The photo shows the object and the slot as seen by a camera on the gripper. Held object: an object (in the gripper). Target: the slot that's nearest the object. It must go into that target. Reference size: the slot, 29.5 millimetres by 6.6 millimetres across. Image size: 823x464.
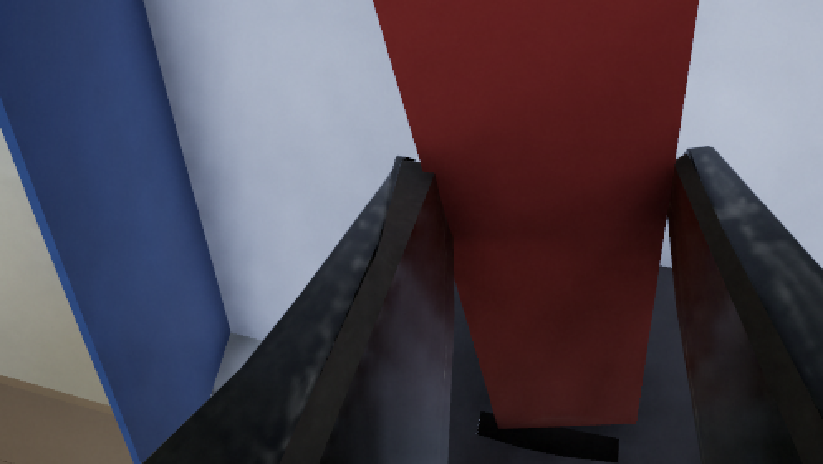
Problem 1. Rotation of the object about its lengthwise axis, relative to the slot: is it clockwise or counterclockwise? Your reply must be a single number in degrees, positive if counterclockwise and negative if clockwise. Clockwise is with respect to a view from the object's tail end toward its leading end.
9.2

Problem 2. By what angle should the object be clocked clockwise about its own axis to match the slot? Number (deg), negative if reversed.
9.2

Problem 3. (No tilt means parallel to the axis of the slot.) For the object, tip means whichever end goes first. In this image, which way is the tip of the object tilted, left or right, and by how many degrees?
Right, 7.6 degrees

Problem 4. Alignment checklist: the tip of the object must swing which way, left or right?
left

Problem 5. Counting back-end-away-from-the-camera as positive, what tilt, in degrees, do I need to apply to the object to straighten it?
16.8 degrees
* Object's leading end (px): [566, 416]
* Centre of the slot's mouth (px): [548, 438]
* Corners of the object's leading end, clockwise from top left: [498, 409], [634, 404], [636, 424], [498, 429]
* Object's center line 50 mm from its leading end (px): [555, 303]
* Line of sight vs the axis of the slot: 32.6°
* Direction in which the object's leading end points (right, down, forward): [0.08, 0.59, 0.80]

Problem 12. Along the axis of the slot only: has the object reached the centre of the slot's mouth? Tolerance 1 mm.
No
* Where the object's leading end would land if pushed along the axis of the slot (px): [559, 440]
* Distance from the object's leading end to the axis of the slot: 2.3 mm
